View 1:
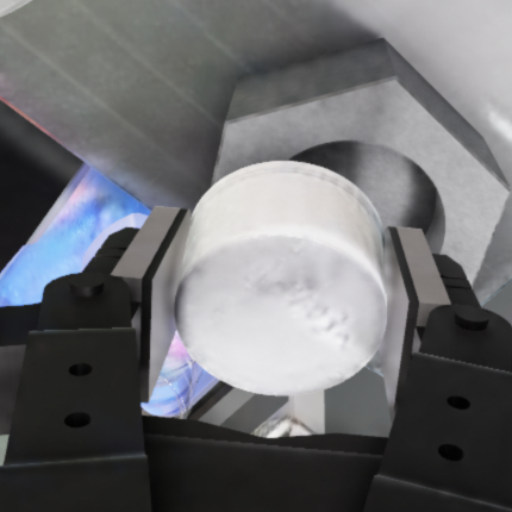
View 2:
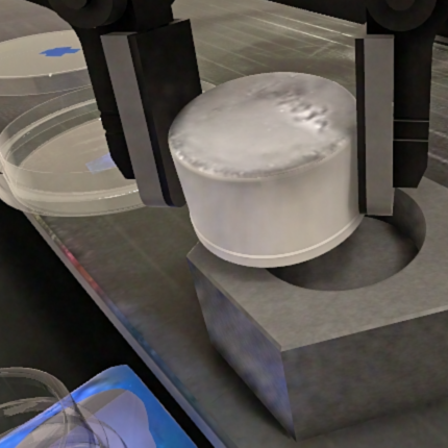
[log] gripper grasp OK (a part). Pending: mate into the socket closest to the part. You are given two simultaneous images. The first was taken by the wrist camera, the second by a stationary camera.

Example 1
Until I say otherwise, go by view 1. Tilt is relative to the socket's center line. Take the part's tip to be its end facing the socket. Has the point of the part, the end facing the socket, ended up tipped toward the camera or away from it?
Toward the camera
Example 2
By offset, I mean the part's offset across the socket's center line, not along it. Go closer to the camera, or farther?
Farther.
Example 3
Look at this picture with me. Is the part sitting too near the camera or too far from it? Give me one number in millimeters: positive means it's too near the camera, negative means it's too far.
+0.8 mm
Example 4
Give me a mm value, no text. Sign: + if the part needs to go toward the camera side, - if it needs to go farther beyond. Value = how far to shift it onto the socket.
-0.8
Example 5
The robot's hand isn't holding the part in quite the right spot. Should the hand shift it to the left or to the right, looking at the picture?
It should shift it to the right.
